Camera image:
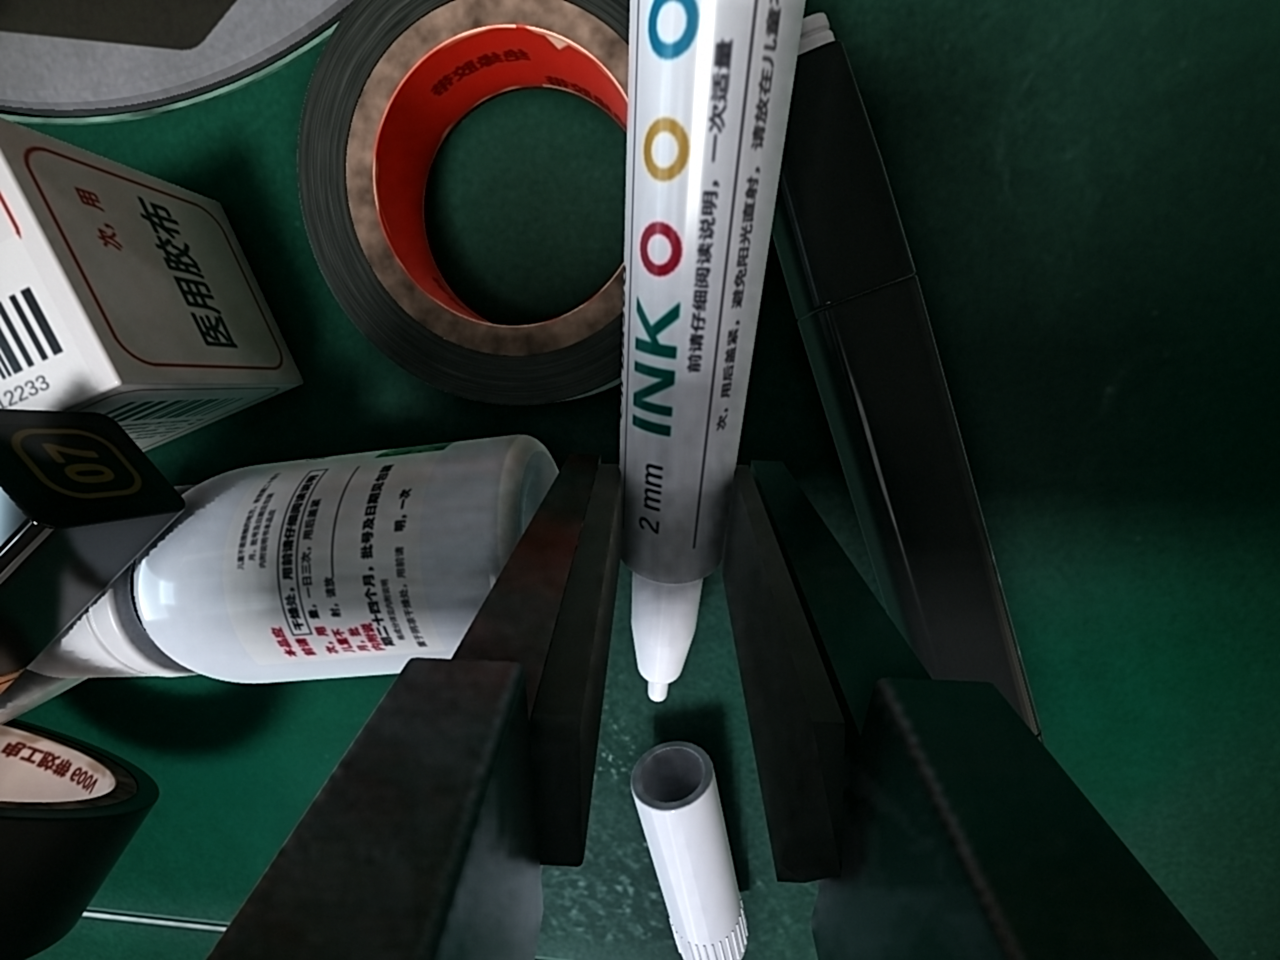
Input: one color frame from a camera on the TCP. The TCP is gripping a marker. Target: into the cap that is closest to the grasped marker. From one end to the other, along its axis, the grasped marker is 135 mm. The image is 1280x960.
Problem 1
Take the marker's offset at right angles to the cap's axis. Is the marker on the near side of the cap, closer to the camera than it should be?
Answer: No
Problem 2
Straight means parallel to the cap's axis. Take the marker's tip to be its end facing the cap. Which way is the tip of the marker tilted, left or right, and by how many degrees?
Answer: Left, 12 degrees
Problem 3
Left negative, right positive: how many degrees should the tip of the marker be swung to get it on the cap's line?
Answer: 12°
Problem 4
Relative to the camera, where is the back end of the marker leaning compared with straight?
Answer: Toward the camera
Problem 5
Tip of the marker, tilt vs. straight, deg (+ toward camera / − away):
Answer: -15°
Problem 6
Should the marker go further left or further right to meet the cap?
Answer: left
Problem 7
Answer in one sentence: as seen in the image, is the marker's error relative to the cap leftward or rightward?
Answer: Its error is rightward.
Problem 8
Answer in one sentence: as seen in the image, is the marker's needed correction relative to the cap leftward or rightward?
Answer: Its needed correction is leftward.
